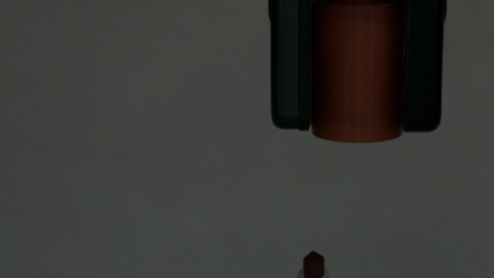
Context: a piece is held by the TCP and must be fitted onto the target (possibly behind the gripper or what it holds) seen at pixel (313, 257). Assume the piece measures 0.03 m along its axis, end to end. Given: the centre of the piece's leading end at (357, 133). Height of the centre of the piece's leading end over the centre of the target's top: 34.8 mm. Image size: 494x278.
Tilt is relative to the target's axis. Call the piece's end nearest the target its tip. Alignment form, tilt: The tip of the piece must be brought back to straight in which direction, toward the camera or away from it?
The tip must be brought back 26° away from the camera.
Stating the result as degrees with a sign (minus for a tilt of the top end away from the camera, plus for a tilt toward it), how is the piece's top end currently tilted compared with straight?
-26°
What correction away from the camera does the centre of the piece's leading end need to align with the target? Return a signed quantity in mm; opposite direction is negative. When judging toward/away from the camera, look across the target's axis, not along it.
-0.2
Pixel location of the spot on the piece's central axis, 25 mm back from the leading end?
(358, 5)
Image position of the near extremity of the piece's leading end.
(358, 143)
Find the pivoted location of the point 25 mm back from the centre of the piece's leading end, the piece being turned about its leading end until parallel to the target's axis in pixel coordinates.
(359, 22)
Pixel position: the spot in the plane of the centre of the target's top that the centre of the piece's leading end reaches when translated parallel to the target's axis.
(354, 256)
